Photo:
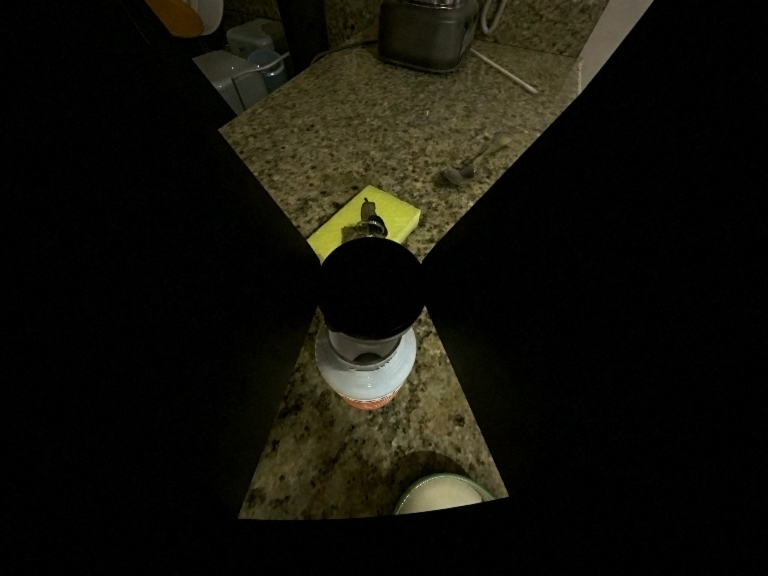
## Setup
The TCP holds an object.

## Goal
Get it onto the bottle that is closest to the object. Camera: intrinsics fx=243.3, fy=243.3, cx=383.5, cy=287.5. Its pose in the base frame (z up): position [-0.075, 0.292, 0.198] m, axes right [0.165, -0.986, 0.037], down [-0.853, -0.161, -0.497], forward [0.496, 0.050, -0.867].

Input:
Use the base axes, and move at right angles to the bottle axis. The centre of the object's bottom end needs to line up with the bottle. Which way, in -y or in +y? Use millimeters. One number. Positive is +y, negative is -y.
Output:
1.0
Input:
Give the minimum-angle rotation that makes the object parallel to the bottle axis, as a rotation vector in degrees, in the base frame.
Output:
[-2, 6, 0]
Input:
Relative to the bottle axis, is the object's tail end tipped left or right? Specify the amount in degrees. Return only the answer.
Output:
0°
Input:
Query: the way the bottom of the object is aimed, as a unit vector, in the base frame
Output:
[0.11, 0.03, -0.99]
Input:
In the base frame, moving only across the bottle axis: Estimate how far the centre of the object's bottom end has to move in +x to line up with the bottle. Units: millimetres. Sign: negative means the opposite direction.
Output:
-10.8
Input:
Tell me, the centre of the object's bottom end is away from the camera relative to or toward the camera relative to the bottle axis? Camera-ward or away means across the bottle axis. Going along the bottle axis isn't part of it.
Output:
Away
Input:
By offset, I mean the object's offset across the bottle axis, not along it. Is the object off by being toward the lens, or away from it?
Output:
Away from the lens, 10.2 mm.
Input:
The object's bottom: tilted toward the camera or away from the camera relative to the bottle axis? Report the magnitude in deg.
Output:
Away, 6°
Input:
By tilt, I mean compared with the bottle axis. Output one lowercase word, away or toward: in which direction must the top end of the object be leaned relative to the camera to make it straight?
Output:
away
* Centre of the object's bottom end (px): (372, 296)
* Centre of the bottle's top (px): (364, 326)
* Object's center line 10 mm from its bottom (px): (372, 286)
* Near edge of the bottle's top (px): (366, 366)
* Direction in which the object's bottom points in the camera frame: [-0.05, 0.40, 0.92]
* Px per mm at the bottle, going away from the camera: 2.3
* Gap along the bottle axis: 6.7 mm
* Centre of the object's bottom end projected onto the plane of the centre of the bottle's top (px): (372, 303)
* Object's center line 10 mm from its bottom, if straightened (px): (371, 283)
